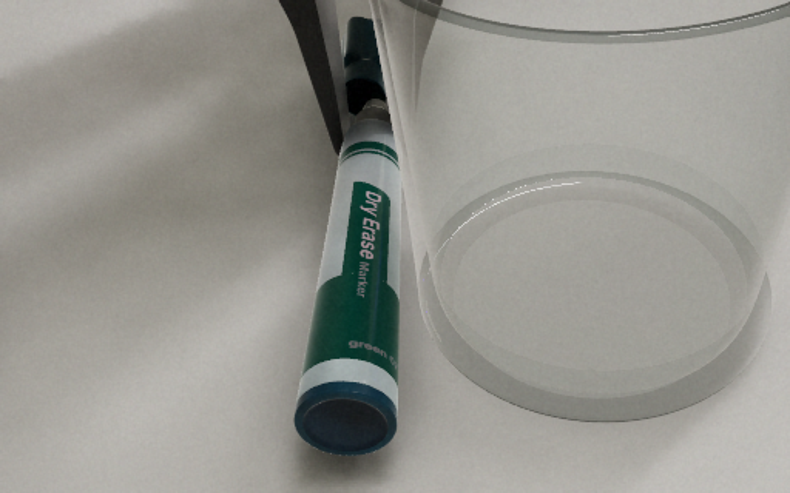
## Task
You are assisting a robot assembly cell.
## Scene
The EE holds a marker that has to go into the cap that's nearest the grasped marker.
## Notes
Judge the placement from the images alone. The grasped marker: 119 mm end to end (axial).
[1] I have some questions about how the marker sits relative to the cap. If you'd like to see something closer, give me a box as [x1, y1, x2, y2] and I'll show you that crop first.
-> [290, 30, 450, 190]
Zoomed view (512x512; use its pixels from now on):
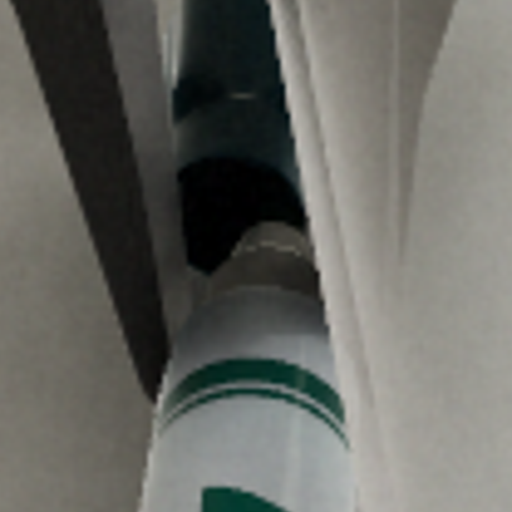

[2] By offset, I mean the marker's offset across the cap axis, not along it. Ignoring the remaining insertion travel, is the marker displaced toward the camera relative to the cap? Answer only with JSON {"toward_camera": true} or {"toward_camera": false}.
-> {"toward_camera": true}

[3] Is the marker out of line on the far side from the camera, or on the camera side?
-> On the camera side, 2.3 mm.

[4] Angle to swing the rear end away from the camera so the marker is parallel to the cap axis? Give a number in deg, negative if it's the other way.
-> 3

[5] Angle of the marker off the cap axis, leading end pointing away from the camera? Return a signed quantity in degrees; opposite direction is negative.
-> 3

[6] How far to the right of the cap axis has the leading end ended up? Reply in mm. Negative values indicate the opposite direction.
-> 4.3

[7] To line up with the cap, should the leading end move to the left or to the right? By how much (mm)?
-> left, 4.3 mm

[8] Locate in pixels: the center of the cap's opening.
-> (231, 219)

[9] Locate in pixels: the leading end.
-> (278, 216)

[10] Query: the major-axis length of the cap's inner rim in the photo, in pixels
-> 132 px

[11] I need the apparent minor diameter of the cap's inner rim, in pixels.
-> 112 px

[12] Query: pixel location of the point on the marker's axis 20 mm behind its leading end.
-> (267, 333)

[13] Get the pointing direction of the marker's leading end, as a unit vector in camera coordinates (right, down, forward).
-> [0.03, -0.65, 0.76]

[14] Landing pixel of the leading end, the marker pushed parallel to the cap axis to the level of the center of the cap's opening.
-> (279, 203)

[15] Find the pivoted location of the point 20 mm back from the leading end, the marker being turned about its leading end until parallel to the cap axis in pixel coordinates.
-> (268, 341)
